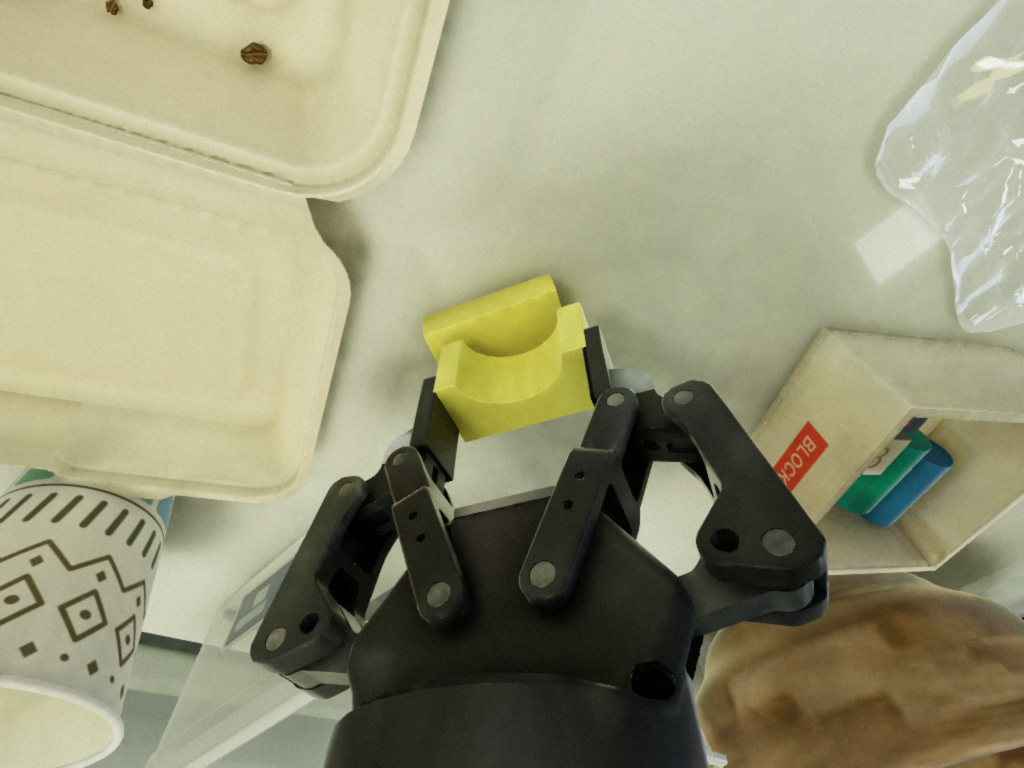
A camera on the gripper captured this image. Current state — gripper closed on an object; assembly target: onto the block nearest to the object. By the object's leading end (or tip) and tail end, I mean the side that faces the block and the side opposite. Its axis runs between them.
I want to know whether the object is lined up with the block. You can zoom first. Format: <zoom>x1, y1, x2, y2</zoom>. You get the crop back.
<zoom>390, 200, 710, 520</zoom>
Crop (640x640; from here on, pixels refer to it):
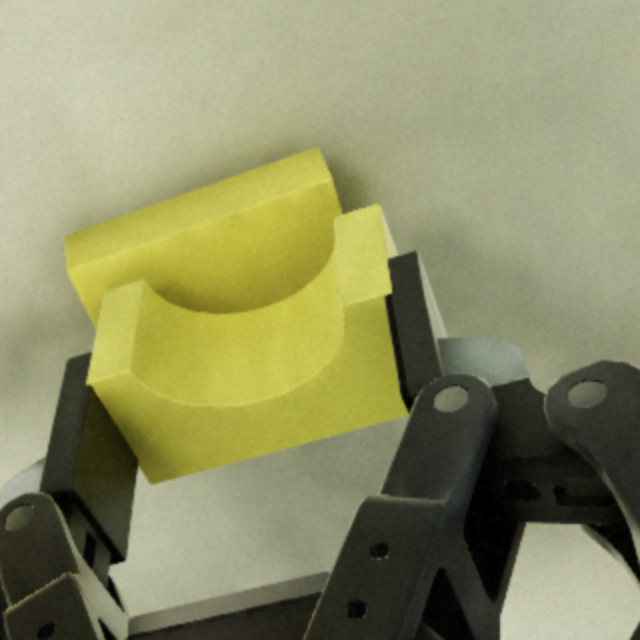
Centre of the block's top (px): (218, 278)
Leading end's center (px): (262, 303)
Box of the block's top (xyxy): [63, 176, 364, 370]
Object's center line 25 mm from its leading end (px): (262, 381)
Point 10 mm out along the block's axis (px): (225, 305)
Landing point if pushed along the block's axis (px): (251, 266)
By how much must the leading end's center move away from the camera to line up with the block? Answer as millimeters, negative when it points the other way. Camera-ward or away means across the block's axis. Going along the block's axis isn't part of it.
1
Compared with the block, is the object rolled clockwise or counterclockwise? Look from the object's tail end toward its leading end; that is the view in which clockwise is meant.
Counterclockwise
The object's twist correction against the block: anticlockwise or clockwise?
The twist correction is clockwise.
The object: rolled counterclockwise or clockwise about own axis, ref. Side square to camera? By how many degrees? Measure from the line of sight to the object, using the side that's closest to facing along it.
Counterclockwise, 21.2°
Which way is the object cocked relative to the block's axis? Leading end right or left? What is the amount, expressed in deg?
Right, 9.7°
